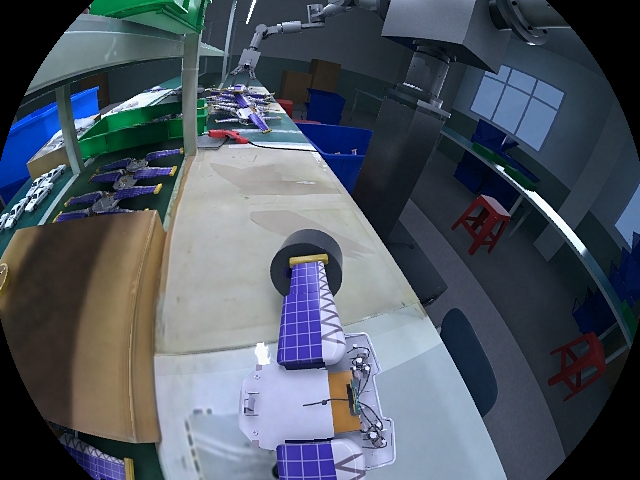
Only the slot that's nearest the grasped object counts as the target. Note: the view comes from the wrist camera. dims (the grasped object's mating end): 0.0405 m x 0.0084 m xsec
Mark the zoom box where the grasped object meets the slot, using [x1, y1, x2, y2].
[190, 180, 400, 390]
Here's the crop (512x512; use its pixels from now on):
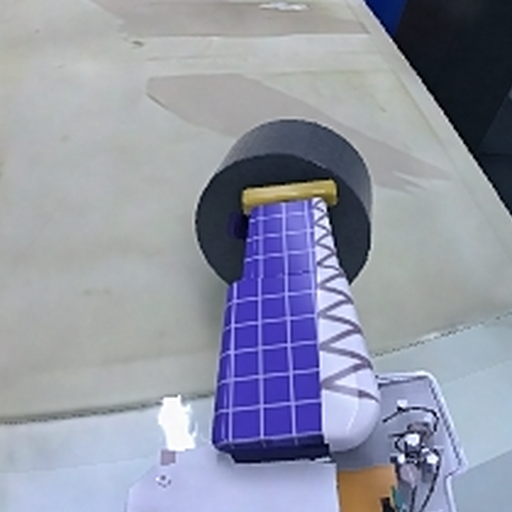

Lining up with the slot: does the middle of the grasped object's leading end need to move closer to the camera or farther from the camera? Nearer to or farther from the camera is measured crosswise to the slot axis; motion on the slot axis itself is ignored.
Farther

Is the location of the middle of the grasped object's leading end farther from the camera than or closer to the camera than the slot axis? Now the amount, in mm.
Closer, 28.7 mm

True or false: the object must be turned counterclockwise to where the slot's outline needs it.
False

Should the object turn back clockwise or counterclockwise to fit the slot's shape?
clockwise

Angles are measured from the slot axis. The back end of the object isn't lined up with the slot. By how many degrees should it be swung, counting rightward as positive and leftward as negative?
-14°

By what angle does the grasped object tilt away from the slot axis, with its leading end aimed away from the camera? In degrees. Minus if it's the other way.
-11

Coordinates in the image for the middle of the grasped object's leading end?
(289, 190)

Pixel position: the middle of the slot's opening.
(281, 236)

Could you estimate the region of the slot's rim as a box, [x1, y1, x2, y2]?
[232, 213, 331, 258]

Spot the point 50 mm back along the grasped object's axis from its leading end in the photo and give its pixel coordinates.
(294, 276)

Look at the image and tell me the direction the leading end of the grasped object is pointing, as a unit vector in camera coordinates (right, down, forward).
[-0.08, -0.58, 0.81]

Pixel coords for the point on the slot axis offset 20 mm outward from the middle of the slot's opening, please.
(274, 259)

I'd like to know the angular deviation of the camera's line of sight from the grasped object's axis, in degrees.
40°

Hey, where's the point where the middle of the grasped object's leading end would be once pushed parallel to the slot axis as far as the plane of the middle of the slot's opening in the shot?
(291, 182)

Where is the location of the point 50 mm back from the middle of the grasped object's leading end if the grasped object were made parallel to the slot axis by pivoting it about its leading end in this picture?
(269, 250)
